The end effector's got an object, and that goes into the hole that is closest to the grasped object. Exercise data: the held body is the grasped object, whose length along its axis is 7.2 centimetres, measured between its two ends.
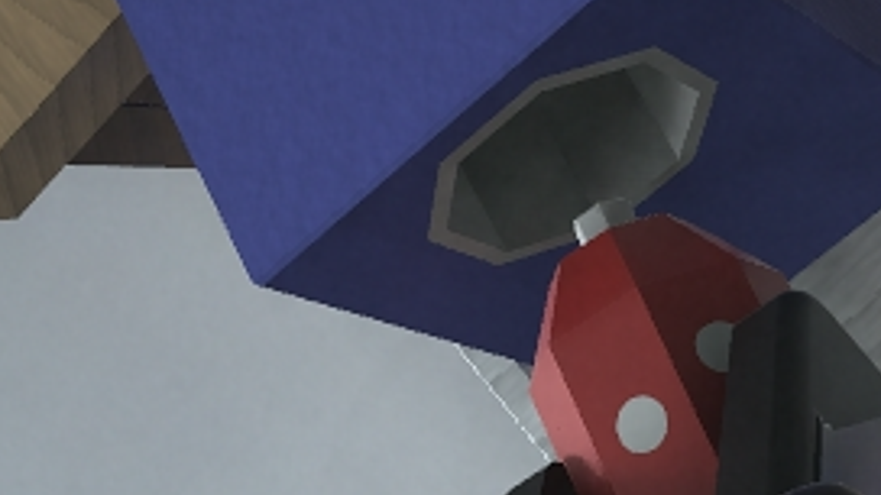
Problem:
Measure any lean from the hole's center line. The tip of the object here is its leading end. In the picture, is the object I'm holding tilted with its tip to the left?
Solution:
No

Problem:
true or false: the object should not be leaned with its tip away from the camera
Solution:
false

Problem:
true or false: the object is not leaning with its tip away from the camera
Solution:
true

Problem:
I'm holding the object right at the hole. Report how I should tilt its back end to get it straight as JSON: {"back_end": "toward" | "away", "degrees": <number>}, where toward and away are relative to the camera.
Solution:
{"back_end": "toward", "degrees": 5.4}

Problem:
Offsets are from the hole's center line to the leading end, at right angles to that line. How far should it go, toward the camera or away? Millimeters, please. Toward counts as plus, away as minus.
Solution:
+3 mm
